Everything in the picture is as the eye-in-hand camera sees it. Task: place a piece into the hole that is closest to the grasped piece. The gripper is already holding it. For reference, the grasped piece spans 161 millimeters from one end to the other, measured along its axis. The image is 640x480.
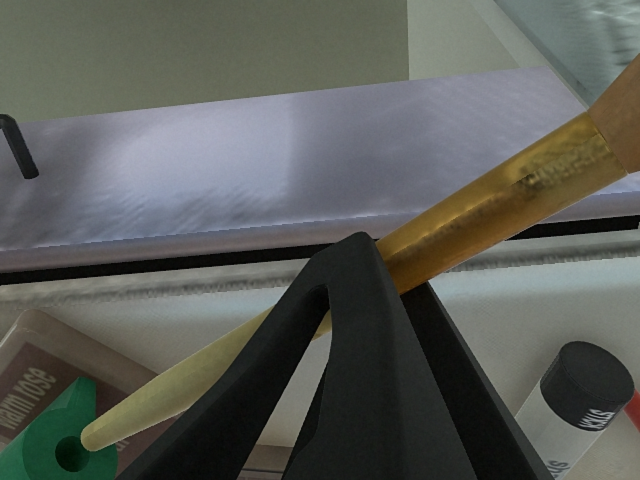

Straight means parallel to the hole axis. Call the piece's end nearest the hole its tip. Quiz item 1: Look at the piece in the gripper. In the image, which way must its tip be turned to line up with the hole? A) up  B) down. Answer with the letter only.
B
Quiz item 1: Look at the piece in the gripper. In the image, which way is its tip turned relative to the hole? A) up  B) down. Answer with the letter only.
A
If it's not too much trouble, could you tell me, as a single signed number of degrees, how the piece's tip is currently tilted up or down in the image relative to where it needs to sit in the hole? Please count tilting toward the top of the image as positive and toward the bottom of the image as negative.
+6°
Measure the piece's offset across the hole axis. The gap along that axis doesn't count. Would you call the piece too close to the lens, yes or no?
Yes
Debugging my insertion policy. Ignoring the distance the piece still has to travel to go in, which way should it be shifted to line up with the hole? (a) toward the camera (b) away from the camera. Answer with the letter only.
b
